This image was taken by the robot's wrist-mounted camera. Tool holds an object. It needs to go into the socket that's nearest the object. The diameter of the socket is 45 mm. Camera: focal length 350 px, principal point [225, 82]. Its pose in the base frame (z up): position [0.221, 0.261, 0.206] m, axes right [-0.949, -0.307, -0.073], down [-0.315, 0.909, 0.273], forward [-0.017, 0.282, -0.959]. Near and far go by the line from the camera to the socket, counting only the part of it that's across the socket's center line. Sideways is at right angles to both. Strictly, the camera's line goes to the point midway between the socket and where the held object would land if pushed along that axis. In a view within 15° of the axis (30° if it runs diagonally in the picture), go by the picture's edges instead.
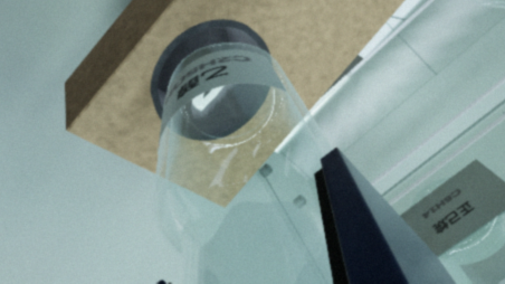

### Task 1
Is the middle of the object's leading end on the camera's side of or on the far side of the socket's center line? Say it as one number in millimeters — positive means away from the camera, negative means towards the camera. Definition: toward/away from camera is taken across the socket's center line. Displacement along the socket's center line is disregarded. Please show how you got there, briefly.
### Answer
Leading end at [227, 97], socket at [216, 84]
Gap along the axis ≈ 10.6 mm
Pushed straight in, it lands at [216, 85]
Its miss has a component of 1.6 px away from the camera
Scale that way ≈ 2.18 px/mm
Offset = 1.6 / 2.18 = 0.7 mm
Final answer: 0.7
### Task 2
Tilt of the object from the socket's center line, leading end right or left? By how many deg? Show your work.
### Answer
Leading end at [227, 97]
50 mm back along its center line: [250, 197]
If it were straight, that would be at [309, 185]
The difference has a component of 50.5 px left
At about 4.22 px/mm, that's 50.5 / 4.22 = 12.0 mm
Its rear end leans asin(12.0 / 50) = 14° that way, so its leading end points right
Final answer: right, 14 degrees
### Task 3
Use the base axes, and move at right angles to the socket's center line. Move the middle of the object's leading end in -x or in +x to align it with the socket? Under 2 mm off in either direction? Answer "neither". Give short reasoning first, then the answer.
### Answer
Move right ≈ 0.3 mm, along [-0.48, -0.84, -0.26]
Move away from the camera ≈ -0.7 mm, along [-0.73, 0.55, -0.40]
x: 0.3 × -0.48 + -0.7 × -0.73 = 0.4 mm
Final answer: neither
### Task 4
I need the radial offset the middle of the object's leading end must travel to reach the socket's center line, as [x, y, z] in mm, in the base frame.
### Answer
[0.4, -0.6, 0.2]
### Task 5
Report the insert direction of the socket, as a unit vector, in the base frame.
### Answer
[0.48, 0.00, -0.88]
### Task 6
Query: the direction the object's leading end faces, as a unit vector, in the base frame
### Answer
[0.21, -0.10, -0.97]
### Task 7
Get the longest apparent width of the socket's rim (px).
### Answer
116 px
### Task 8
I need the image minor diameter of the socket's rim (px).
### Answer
98 px
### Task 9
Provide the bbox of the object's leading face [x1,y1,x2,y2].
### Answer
[167, 41, 286, 147]
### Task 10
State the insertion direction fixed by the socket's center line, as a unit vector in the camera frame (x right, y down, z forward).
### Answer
[-0.39, -0.39, 0.83]
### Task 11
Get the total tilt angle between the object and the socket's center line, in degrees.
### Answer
17 degrees
